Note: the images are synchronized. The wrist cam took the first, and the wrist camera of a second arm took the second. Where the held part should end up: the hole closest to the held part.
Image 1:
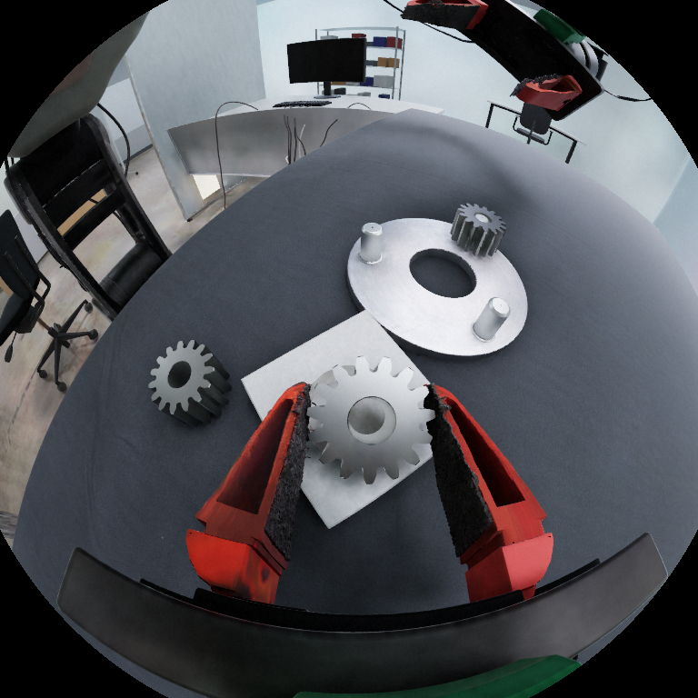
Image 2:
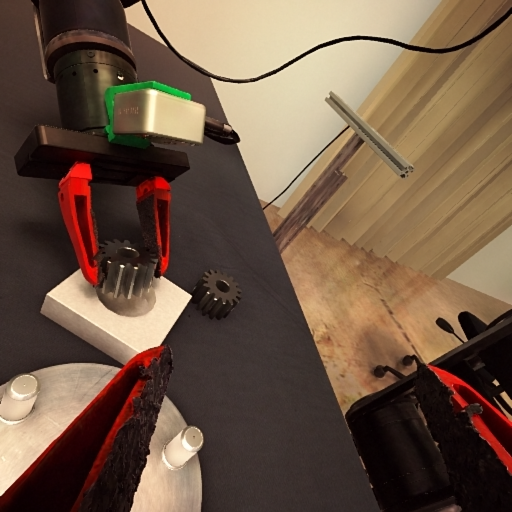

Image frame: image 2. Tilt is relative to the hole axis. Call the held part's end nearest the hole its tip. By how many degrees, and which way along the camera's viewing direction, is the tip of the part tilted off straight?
14° toward the camera
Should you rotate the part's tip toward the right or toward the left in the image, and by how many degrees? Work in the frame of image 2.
Toward the left, 13°
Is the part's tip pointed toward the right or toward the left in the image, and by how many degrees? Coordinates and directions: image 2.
Toward the right, 13°
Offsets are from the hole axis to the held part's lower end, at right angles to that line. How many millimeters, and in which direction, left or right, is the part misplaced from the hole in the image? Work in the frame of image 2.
7.3 mm, left
